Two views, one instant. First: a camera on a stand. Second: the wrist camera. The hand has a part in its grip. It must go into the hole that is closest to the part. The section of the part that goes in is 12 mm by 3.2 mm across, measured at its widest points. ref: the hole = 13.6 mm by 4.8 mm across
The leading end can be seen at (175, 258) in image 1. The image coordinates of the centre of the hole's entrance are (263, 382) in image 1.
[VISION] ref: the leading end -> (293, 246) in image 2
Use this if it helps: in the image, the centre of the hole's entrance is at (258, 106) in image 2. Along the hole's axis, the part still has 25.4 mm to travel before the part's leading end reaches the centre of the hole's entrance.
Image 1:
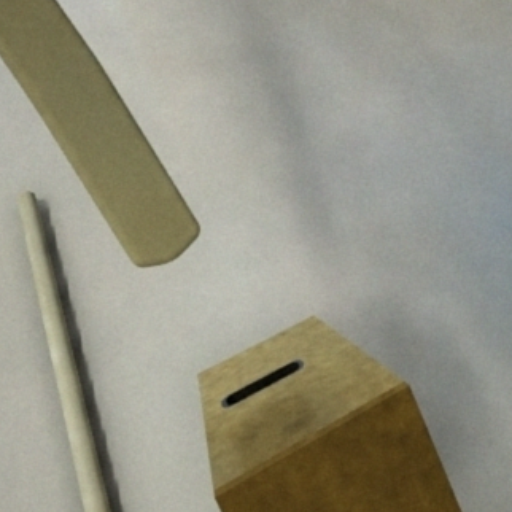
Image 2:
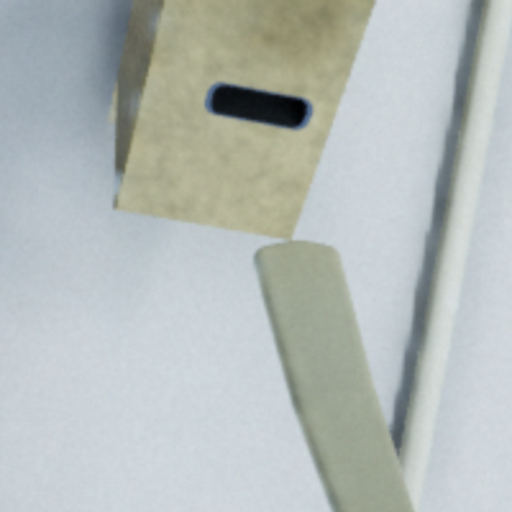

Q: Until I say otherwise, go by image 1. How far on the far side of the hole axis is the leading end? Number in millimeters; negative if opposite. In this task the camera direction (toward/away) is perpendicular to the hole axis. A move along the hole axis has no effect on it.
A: 0.0
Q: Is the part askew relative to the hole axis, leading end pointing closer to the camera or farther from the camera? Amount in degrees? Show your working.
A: If it were straight, the part would be seen about 86° from end-on
It's seen about 77° from end-on
Its back end leans 86 - 77 = 9° closer to the camera, so its leading end points farther from the camera
Final answer: 9 deg farther
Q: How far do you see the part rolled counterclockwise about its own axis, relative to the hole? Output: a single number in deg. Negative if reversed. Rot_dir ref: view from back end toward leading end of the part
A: 8
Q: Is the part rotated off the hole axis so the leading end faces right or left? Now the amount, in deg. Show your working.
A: Leading end at (175, 258)
30 mm back along its center line: (73, 83)
If it were straight, that would be at (94, 82)
The difference has a component of 18.2 px left
At about 7.05 px/mm, that's 18.2 / 7.05 = 2.6 mm
Its back end leans asin(2.6 / 30) = 5° that way, so its leading end points right
Final answer: 5 deg right
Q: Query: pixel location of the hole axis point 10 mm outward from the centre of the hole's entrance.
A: (239, 330)
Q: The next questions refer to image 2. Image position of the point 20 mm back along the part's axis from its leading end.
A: (315, 343)
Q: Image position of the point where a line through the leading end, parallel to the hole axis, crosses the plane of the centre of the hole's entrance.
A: (289, 111)
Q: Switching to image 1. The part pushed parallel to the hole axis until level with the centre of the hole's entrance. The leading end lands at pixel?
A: (239, 395)
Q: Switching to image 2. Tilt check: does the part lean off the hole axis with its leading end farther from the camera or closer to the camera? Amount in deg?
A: 8 deg farther
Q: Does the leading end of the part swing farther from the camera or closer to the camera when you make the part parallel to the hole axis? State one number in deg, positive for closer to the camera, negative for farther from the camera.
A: 8
